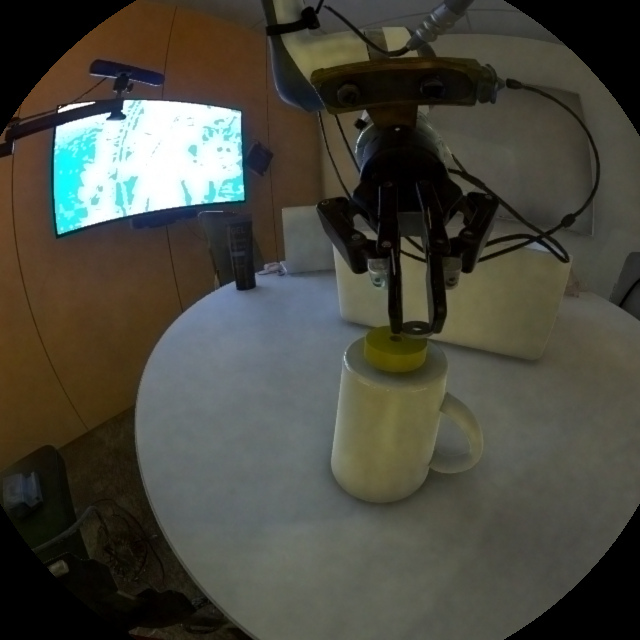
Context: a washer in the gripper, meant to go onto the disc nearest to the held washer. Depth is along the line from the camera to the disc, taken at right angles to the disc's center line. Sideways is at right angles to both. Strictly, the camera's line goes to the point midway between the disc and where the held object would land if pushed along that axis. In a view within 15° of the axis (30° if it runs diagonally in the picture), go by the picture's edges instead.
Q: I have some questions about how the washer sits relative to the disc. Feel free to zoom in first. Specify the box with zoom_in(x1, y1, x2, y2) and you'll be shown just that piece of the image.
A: zoom_in(350, 240, 530, 420)
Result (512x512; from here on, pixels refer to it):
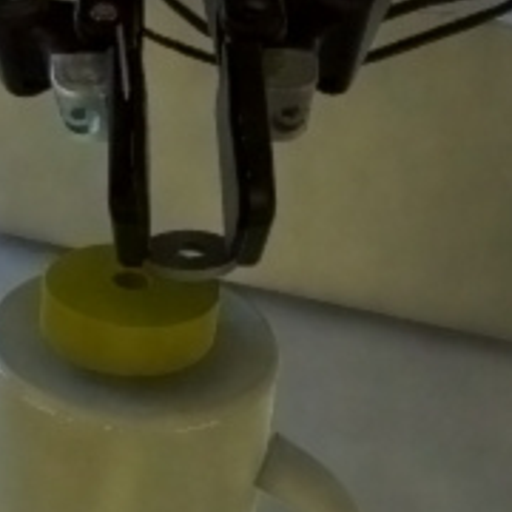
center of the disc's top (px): (132, 279)
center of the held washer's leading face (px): (188, 258)
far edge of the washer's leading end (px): (189, 239)
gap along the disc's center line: 8.3 mm
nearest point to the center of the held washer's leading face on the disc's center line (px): (135, 241)
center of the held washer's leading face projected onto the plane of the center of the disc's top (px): (184, 298)

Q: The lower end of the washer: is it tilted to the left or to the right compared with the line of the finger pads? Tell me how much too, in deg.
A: Unclear from this view: somewhere between 41° left and 22° right. I'd look again from closer, or from another side.

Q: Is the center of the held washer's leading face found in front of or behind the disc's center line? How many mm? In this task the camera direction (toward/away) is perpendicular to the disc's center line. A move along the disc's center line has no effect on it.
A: in front, 5.4 mm

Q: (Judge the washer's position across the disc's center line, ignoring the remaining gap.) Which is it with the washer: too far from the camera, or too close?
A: Too close to the camera, 5.4 mm.

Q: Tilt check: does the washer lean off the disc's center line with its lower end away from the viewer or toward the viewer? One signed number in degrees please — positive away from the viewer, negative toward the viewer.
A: -1
